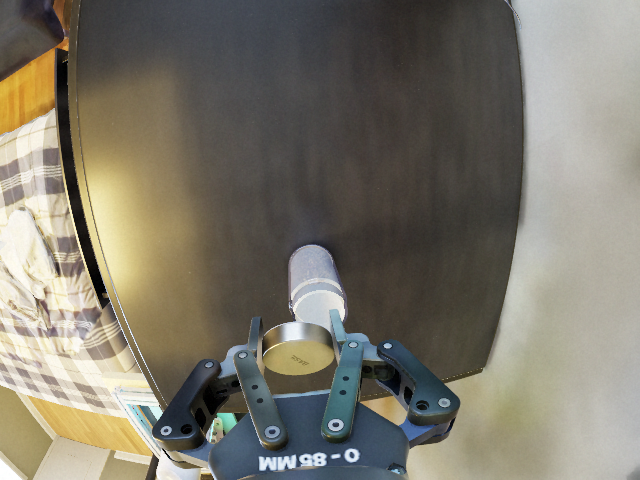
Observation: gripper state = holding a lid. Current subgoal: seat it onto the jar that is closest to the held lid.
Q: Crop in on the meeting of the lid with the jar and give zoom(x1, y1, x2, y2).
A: zoom(220, 240, 400, 420)
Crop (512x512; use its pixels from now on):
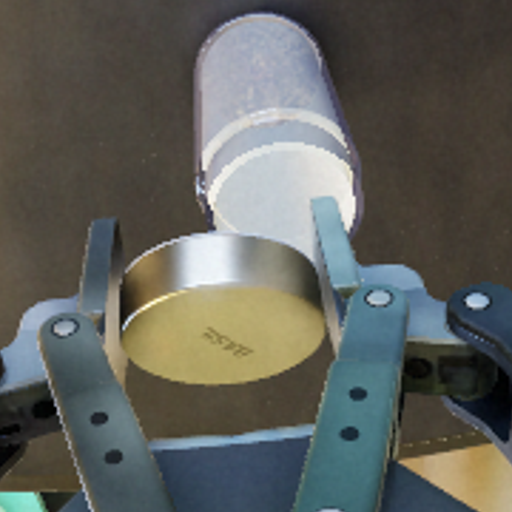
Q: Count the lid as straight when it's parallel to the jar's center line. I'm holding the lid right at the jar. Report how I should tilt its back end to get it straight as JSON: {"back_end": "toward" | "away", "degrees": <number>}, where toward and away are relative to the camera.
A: {"back_end": "toward", "degrees": 19}
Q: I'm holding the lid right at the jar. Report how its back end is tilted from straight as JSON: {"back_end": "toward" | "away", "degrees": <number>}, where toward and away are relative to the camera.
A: {"back_end": "away", "degrees": 19}
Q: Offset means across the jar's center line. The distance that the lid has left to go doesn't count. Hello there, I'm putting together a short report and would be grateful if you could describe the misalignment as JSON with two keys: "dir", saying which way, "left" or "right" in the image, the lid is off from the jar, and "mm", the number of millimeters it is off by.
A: {"dir": "left", "mm": 17.3}
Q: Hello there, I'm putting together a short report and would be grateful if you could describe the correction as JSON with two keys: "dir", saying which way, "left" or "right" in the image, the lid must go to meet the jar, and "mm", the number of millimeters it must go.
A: {"dir": "right", "mm": 17.3}
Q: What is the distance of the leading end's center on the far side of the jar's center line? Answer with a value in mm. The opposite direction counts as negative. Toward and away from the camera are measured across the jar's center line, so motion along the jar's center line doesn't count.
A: 3.1
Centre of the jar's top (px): [280, 186]
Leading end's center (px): [219, 289]
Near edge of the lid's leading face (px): [209, 231]
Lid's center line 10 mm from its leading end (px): [222, 326]
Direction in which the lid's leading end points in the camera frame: [-0.12, -0.61, 0.78]
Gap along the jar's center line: 35.9 mm
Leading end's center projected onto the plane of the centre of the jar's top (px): [214, 203]
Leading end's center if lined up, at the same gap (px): [295, 269]
